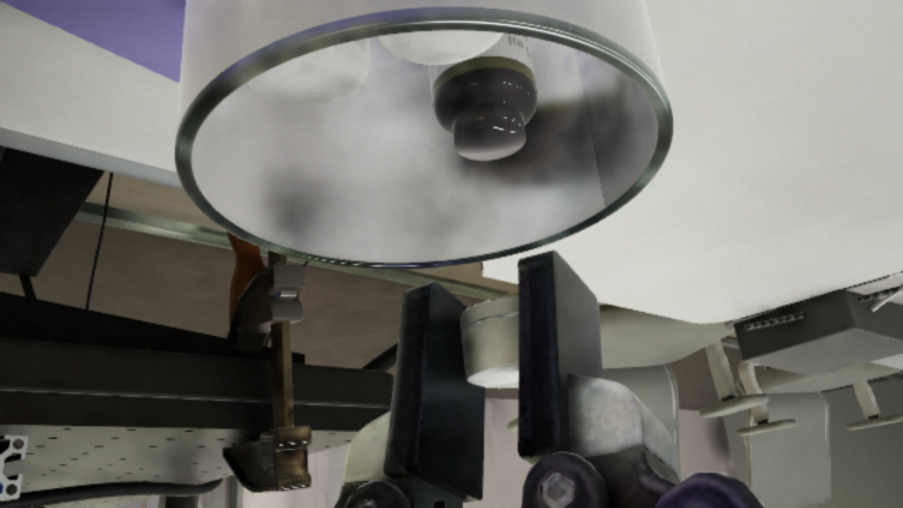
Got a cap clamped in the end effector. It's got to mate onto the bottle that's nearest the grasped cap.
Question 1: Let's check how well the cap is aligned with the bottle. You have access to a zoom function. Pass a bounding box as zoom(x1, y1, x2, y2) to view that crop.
zoom(300, 10, 700, 410)
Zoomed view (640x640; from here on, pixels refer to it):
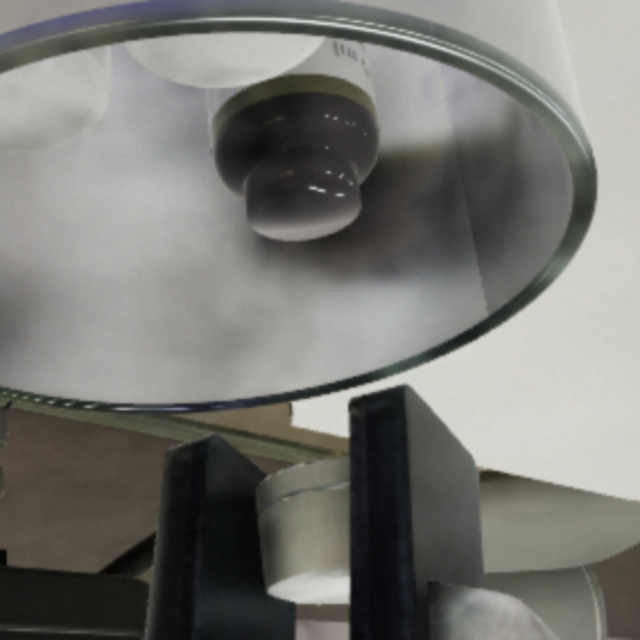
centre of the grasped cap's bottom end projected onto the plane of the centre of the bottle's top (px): [305, 221]
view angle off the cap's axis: 72.8 deg
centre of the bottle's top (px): [304, 211]
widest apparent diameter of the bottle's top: 114 px
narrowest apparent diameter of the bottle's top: 59 px
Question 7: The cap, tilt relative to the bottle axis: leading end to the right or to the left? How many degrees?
right, 0.4 deg
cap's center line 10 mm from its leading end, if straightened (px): [348, 559]
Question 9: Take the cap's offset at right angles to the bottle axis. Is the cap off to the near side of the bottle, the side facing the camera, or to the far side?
far
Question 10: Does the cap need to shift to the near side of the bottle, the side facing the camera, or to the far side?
near
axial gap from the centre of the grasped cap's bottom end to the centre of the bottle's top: 39.0 mm
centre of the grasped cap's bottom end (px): [338, 483]
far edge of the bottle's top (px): [307, 239]
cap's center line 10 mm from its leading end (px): [347, 559]
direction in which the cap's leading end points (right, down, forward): [-0.08, -0.92, 0.39]
